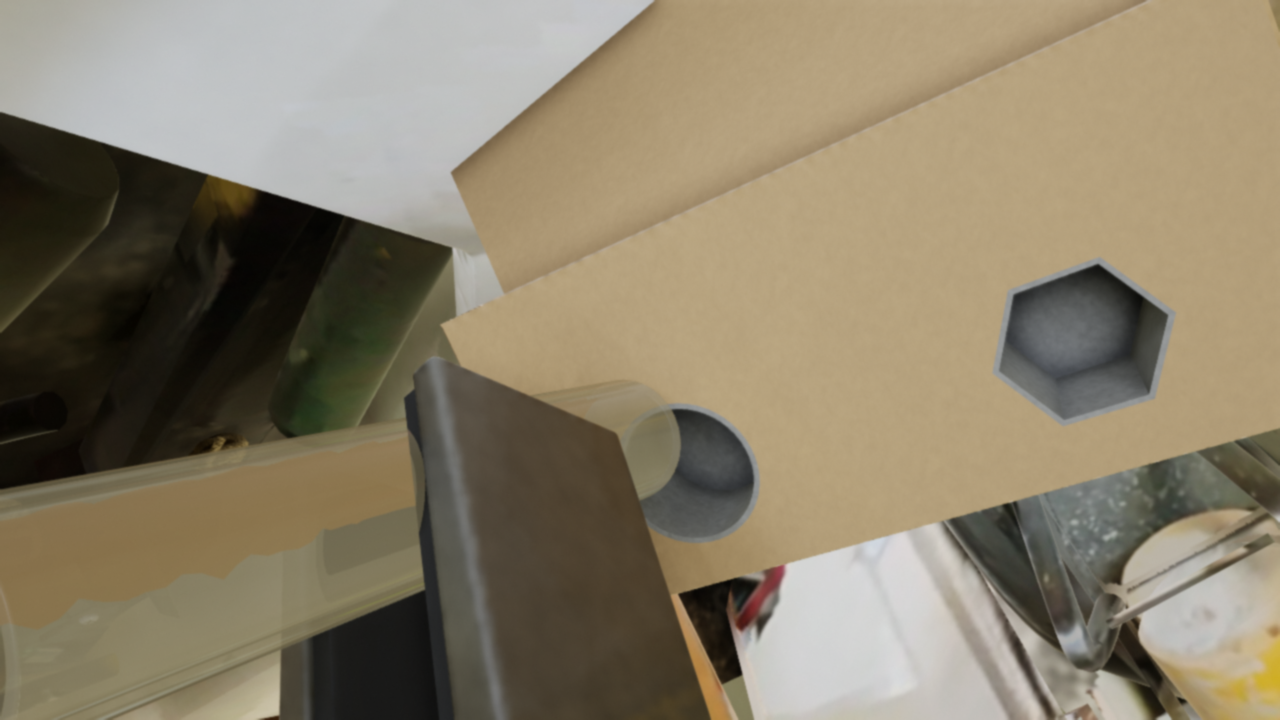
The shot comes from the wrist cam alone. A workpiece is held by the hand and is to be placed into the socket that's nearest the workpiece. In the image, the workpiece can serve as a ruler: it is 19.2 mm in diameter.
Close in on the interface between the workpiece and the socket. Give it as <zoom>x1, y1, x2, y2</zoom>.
<zoom>390, 200, 910, 720</zoom>
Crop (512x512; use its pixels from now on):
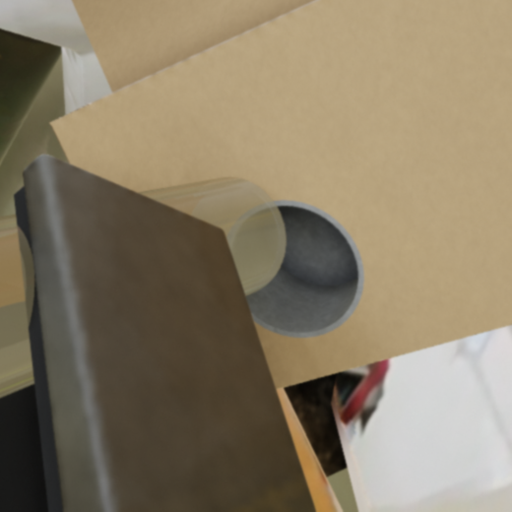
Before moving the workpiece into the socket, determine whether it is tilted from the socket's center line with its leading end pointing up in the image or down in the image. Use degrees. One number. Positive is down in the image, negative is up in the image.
11.1
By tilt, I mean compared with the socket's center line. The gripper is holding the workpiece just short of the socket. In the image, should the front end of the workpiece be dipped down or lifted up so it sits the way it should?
up
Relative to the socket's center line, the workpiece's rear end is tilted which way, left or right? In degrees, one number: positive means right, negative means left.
-9.4
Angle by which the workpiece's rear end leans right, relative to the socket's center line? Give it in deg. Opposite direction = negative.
-9.4
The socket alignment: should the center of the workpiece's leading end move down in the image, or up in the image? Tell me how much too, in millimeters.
6 mm down
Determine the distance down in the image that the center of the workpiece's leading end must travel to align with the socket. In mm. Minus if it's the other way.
6
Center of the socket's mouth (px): (291, 270)
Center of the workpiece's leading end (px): (233, 236)
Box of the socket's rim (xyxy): [227, 206, 358, 332]
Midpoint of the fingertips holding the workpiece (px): (65, 259)
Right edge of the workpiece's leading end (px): (286, 244)
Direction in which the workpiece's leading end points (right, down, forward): [0.47, -0.07, 0.88]
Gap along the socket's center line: 4 mm
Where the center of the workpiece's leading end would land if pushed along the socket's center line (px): (240, 228)
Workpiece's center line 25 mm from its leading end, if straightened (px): (172, 299)
